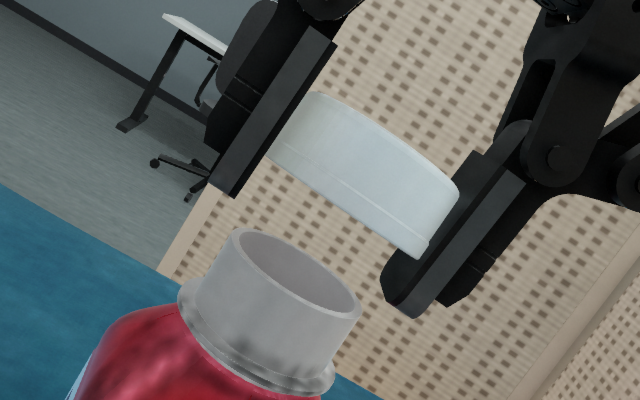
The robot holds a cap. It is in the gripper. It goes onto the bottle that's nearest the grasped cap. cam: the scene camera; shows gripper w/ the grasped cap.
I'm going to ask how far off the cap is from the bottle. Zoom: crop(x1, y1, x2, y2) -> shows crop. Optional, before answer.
crop(80, 50, 430, 400)
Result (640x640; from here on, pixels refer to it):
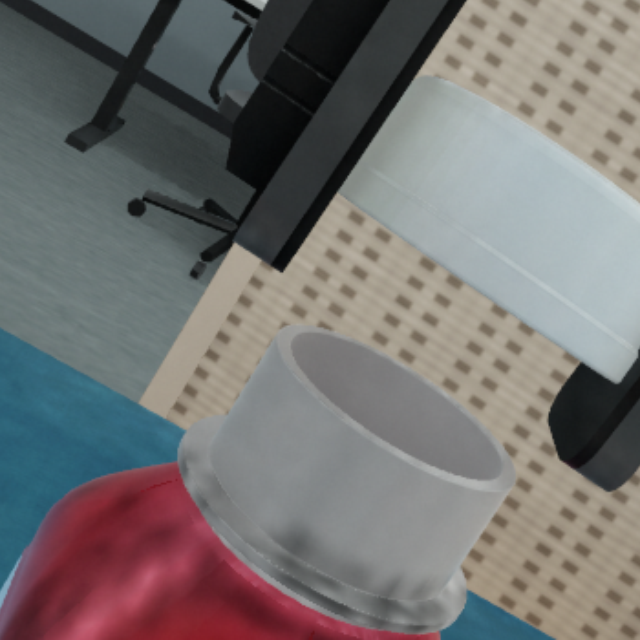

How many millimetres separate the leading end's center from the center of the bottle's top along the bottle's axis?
17 mm

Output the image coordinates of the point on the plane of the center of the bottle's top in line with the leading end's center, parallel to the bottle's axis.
[399, 403]

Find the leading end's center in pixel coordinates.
[475, 286]

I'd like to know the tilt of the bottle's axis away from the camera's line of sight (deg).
73

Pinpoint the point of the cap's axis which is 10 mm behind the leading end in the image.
[523, 216]

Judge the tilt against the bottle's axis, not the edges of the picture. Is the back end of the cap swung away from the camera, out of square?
Yes

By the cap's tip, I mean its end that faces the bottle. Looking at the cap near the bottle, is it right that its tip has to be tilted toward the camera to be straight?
No

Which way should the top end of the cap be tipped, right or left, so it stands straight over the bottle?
It should be tipped left.

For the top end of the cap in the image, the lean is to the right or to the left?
right

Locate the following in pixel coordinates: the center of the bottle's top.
[399, 401]

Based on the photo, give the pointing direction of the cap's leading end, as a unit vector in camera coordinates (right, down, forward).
[-0.57, 0.82, 0.02]

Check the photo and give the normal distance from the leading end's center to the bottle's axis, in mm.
0
